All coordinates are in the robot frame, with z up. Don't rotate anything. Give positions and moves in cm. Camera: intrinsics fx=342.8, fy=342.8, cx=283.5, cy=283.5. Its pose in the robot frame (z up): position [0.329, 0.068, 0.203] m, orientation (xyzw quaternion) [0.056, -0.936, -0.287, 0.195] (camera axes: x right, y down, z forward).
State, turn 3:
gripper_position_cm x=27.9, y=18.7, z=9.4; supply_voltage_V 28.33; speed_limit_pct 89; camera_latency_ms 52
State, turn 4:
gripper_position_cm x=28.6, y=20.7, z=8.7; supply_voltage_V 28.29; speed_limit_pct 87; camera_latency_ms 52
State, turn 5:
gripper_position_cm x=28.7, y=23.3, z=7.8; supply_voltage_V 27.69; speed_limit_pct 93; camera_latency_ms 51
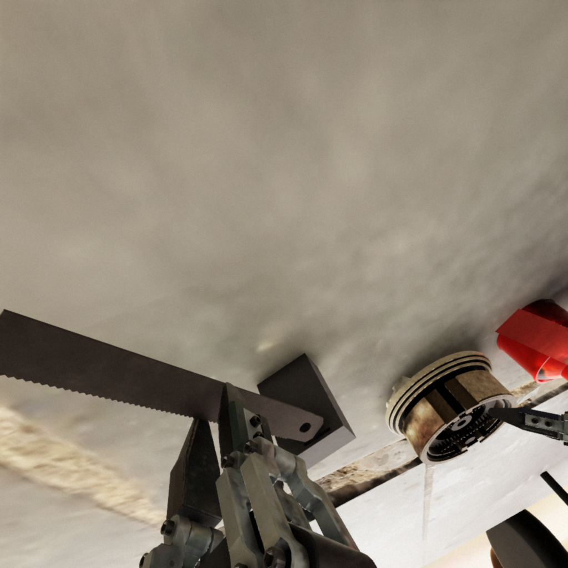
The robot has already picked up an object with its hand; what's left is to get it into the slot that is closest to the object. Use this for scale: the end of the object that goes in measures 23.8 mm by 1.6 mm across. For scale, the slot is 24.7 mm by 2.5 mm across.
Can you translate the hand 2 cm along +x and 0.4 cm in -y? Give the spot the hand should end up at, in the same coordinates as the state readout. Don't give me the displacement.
x=30.7, y=22.9, z=7.8
